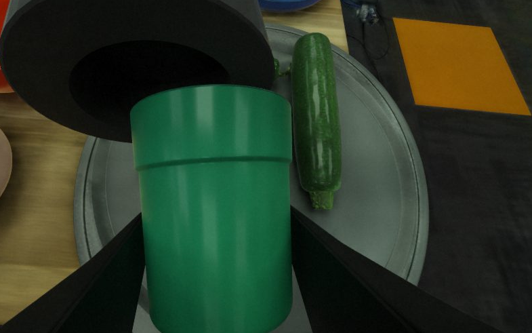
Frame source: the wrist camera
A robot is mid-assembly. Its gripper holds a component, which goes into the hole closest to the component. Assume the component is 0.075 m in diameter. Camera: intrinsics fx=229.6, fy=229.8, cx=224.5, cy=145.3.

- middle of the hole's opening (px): [159, 99]
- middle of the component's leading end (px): [212, 117]
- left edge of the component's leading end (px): [132, 118]
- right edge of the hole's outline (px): [232, 95]
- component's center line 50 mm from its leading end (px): [217, 223]
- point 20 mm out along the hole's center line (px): [160, 135]
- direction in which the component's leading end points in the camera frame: [-0.06, -0.98, 0.18]
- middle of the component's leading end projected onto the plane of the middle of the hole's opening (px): [209, 94]
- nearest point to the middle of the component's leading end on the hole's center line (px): [160, 123]
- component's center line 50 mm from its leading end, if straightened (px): [227, 223]

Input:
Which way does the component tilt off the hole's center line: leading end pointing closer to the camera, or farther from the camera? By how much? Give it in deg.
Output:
closer, 11 degrees

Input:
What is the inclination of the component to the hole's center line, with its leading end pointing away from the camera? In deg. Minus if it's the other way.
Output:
-11

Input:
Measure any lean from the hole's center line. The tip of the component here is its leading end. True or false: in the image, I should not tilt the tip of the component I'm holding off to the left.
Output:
False

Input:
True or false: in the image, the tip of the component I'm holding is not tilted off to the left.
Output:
True
